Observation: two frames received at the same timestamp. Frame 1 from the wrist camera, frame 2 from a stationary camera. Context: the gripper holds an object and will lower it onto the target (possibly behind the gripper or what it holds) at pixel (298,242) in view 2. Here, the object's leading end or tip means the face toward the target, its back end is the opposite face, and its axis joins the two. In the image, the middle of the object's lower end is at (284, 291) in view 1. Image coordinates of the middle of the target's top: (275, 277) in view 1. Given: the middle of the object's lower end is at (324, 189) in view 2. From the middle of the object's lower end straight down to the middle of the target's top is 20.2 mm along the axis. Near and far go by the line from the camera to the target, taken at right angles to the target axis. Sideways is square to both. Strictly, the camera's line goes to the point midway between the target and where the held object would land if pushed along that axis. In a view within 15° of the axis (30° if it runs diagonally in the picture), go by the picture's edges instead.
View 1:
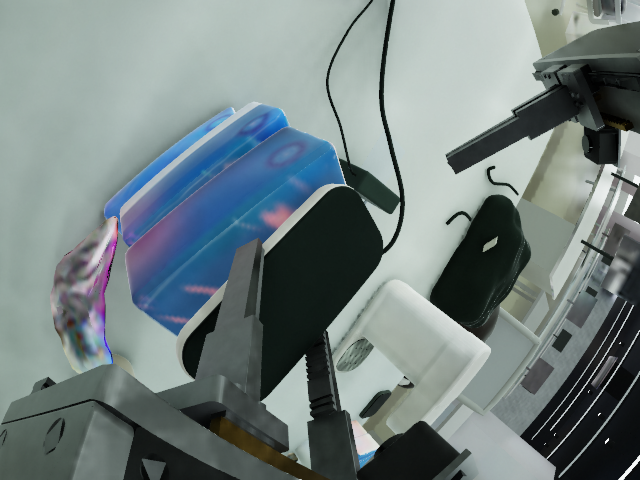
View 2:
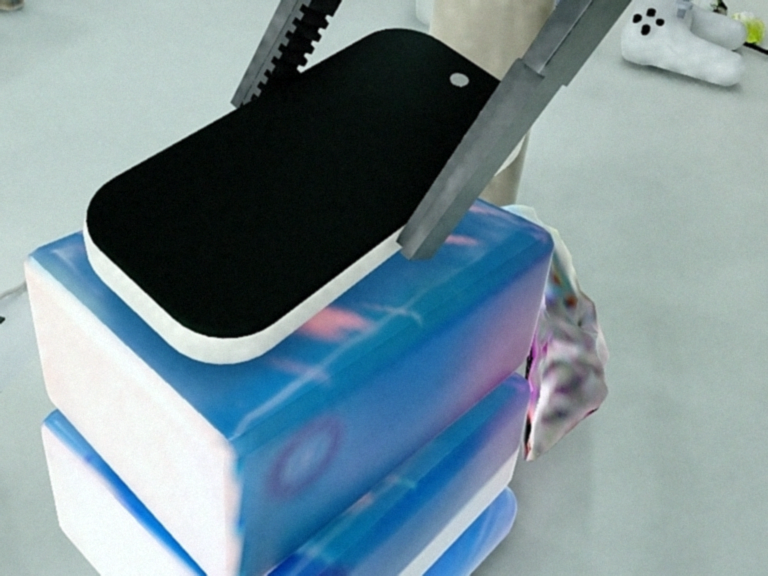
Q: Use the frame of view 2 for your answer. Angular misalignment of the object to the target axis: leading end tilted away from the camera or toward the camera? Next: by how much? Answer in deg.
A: away, 18°
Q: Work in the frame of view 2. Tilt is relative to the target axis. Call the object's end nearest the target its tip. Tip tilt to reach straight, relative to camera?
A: 18° toward the camera.
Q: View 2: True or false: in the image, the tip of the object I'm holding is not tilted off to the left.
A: False
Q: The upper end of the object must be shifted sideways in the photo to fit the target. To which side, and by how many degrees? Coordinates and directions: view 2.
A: Left, 2°
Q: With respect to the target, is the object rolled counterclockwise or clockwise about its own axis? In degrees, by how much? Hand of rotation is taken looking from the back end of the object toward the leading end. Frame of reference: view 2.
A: 0°
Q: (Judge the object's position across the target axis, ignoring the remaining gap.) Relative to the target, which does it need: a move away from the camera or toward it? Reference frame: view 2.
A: away
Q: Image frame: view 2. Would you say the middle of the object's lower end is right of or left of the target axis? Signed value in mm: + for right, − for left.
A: 6.5
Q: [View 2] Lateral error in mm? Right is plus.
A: 6.5 mm
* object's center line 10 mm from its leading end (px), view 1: (294, 297)
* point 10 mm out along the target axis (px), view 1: (283, 286)
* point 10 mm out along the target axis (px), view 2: (299, 213)
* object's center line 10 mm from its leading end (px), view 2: (327, 163)
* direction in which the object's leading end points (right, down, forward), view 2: [-0.13, 0.60, 0.79]
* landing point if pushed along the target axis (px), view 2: (320, 251)
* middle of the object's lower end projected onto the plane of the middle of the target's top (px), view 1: (267, 271)
